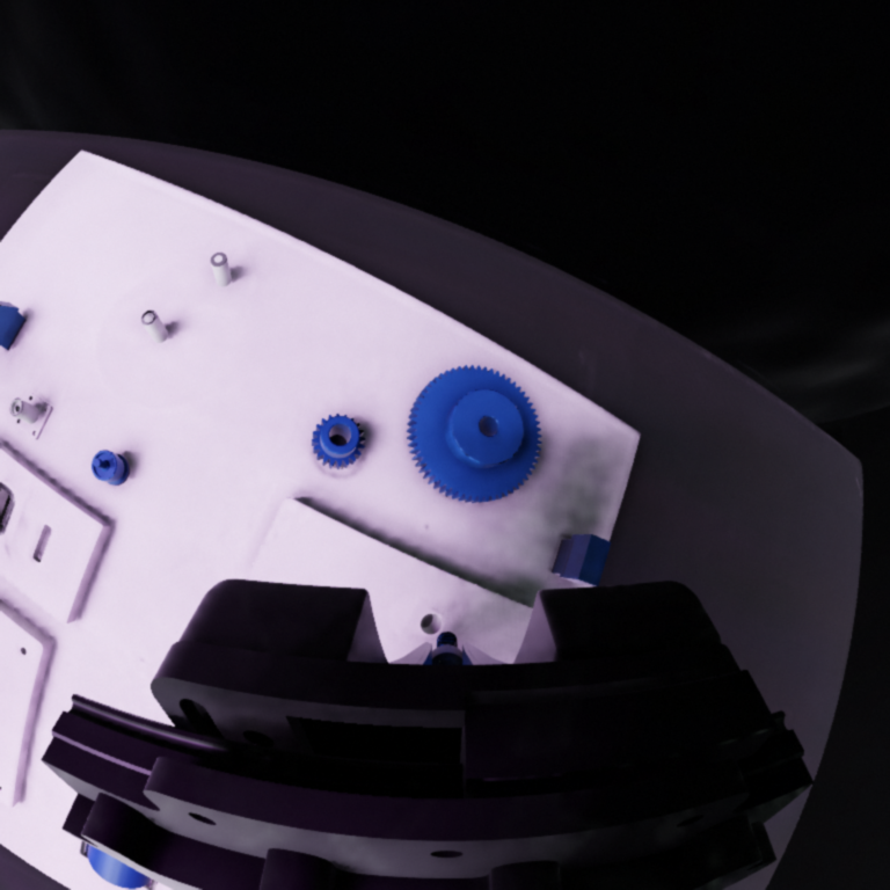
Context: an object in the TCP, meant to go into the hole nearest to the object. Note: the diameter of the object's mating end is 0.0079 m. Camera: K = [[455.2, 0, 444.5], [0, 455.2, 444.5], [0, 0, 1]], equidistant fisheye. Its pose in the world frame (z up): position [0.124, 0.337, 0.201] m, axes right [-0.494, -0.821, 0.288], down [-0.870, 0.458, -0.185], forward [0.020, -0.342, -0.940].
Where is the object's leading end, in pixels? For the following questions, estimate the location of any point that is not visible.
x=447, y=640
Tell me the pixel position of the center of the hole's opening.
x=431, y=624
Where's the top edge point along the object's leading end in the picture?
x=447, y=631
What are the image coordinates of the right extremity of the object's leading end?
x=457, y=640
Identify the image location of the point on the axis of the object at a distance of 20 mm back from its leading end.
x=447, y=659
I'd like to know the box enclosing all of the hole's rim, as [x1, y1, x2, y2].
[421, 613, 441, 634]
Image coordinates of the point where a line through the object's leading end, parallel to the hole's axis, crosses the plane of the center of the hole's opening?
x=440, y=635
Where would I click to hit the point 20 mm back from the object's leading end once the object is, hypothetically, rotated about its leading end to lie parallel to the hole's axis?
x=463, y=652
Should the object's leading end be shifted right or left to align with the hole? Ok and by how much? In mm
left, 4.0 mm
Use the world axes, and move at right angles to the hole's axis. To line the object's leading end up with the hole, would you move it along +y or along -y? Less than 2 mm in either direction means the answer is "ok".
ok
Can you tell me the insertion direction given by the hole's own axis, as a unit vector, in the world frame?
[0.00, 0.00, -1.00]
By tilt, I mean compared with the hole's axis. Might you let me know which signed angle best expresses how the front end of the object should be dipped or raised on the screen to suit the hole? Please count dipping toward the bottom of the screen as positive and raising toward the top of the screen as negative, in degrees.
+8°
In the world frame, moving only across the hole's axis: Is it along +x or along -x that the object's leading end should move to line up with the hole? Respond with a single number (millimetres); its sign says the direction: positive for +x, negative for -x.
+6.6
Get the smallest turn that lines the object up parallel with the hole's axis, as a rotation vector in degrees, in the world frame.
[18, -2, 0]
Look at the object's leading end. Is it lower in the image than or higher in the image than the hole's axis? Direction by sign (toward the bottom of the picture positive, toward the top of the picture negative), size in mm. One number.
+5.3
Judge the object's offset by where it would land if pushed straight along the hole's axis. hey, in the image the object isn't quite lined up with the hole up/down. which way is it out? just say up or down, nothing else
down
